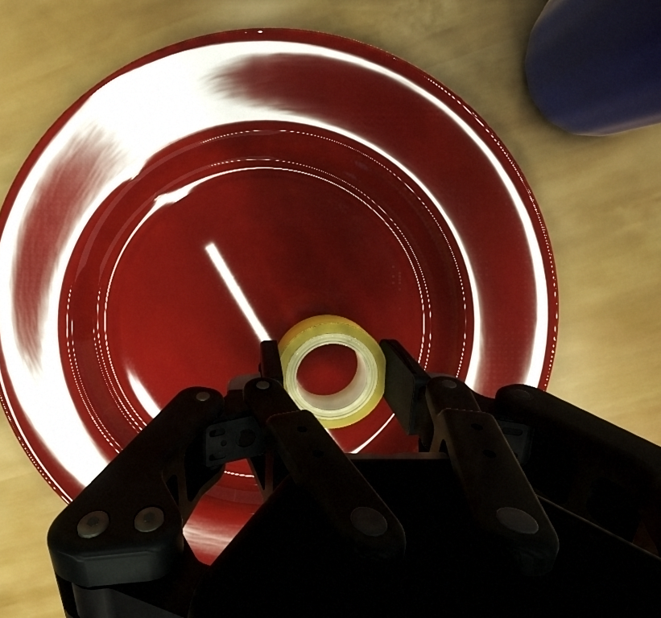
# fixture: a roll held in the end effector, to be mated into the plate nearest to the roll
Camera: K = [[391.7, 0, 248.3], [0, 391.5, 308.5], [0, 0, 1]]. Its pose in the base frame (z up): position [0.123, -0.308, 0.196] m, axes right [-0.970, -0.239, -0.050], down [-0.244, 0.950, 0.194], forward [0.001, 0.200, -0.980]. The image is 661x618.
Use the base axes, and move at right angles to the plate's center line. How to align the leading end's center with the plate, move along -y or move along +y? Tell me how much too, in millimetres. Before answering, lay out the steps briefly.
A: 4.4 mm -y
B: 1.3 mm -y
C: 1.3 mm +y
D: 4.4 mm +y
Move right ≈ -26.6 mm, along [-0.91, -0.43, 0.00]
Move to the far side ≈ -11.1 mm, along [-0.43, 0.91, 0.00]
y: -26.6 × -0.43 + -11.1 × 0.91 = 1.3 mm
Answer: C
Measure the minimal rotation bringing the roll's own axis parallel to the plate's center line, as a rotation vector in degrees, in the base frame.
[0, 3, 0]
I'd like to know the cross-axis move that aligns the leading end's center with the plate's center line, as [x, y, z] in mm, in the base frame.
[28.8, 1.3, 0.0]
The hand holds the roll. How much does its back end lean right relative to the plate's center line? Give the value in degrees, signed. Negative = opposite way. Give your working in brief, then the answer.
Leading end at [324, 364]
10 mm back along its center line: [329, 373]
If it were straight, that would be at [328, 373]
The difference has a component of 1.2 px right
At about 2.46 px/mm, that's 1.2 / 2.46 = 0.5 mm
Its back end leans asin(0.5 / 10) = 3° that way, so its leading end points left
Answer: +3
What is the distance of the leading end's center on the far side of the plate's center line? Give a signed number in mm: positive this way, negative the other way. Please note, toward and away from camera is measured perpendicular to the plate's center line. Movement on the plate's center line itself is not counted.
+11.1
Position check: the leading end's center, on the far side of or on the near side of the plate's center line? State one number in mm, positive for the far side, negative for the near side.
+11.1
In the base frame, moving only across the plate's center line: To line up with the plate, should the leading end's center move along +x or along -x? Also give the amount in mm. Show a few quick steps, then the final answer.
Move right ≈ -26.6 mm, along [-0.91, -0.43, 0.00]
Move to the far side ≈ -11.1 mm, along [-0.43, 0.91, 0.00]
x: -26.6 × -0.91 + -11.1 × -0.43 = 29.0 mm
Answer: 29.0 mm +x
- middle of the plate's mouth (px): [260, 342]
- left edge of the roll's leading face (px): [273, 374]
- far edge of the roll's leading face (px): [332, 411]
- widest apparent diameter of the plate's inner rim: 430 px
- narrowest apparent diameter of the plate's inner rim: 415 px
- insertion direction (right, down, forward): [0.05, -0.19, 0.98]
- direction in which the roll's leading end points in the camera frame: [0.00, -0.21, 0.98]
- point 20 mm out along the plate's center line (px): [259, 356]
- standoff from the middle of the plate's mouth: 13.5 mm
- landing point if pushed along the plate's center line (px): [320, 355]
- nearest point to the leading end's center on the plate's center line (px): [259, 351]
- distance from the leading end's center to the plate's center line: 28.8 mm
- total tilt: 3°
